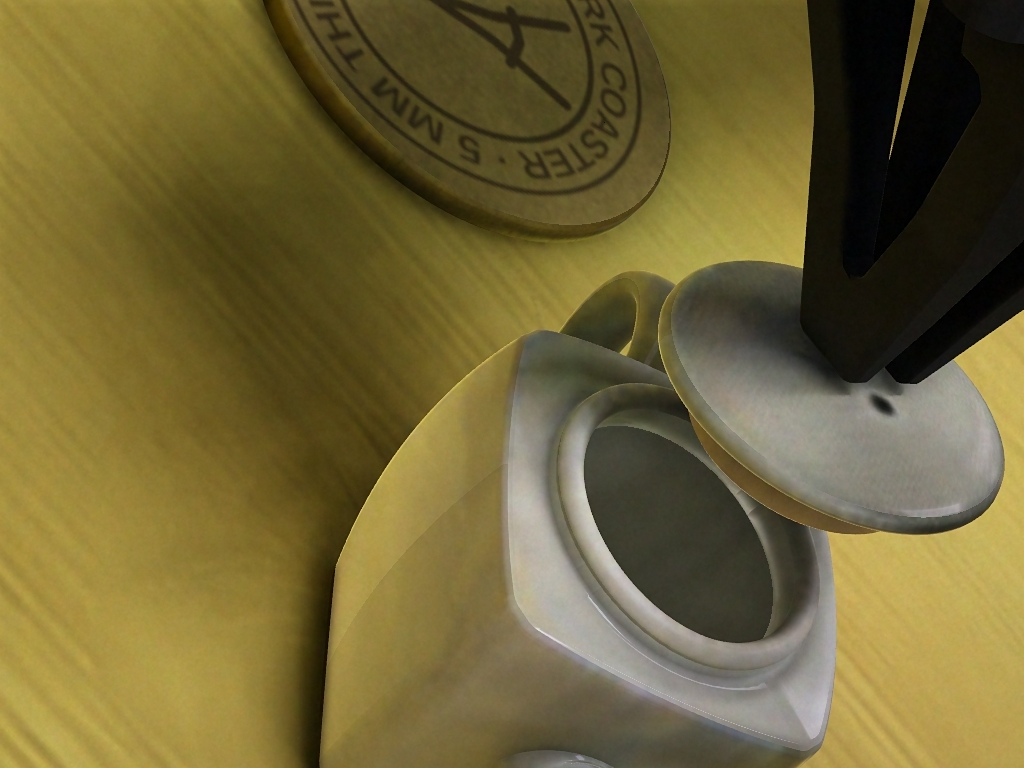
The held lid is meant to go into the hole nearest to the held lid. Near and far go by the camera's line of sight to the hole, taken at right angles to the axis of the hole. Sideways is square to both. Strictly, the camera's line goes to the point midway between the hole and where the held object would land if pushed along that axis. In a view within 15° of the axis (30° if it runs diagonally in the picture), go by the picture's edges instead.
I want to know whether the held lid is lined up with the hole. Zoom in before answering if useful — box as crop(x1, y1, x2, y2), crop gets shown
crop(470, 150, 1000, 680)
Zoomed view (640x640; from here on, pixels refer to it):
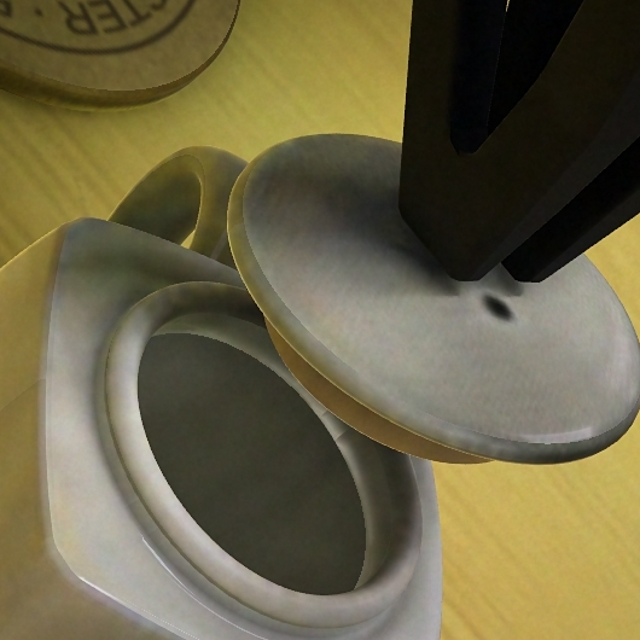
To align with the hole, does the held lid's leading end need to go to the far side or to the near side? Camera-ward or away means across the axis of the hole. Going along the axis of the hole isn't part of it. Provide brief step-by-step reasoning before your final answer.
Leading end at (396, 359), hole at (274, 444)
Gap along the axis ≈ 14.8 mm
Pushed straight in, it lands at (320, 419)
Its miss has a component of 52.0 px to the far side
Scale that way ≈ 4.96 px/mm
Offset = 52.0 / 4.96 = 10.5 mm
Final answer: near side
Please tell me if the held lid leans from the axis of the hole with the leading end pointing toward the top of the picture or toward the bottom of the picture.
down
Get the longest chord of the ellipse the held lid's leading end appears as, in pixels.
302 px
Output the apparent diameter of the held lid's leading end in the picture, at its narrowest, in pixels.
163 px
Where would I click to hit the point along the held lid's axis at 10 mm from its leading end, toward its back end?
(434, 300)
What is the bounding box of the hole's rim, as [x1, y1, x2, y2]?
[140, 300, 404, 592]
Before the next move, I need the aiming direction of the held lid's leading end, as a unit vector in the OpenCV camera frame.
[-0.40, 0.72, 0.56]
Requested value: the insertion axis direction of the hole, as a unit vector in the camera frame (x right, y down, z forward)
[-0.59, 0.51, 0.63]
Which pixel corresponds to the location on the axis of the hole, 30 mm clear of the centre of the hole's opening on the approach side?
(433, 320)
